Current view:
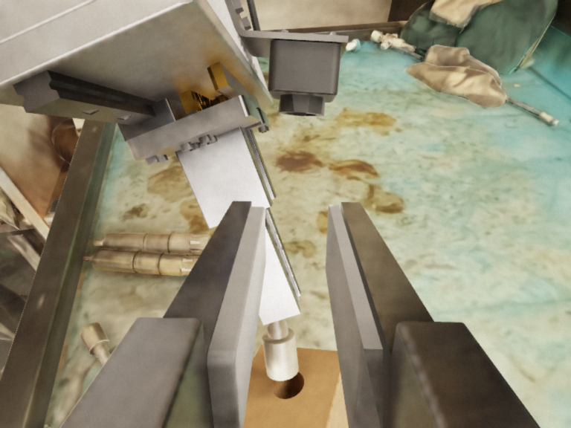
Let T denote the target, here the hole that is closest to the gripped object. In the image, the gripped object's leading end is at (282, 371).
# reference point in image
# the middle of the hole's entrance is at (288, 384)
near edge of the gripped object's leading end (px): (286, 380)
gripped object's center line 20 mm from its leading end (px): (277, 328)
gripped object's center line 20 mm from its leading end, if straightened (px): (270, 336)

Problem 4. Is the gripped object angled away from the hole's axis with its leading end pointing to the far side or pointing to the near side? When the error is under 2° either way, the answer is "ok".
near side

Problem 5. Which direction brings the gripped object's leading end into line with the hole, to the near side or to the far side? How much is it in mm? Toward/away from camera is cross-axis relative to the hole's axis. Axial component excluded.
far side, 0.5 mm
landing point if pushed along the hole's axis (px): (287, 385)
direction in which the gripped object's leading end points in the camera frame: [0.11, 0.98, 0.18]
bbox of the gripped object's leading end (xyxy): [266, 361, 298, 381]
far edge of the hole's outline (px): (283, 372)

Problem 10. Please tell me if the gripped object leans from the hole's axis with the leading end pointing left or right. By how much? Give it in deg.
left, 11°
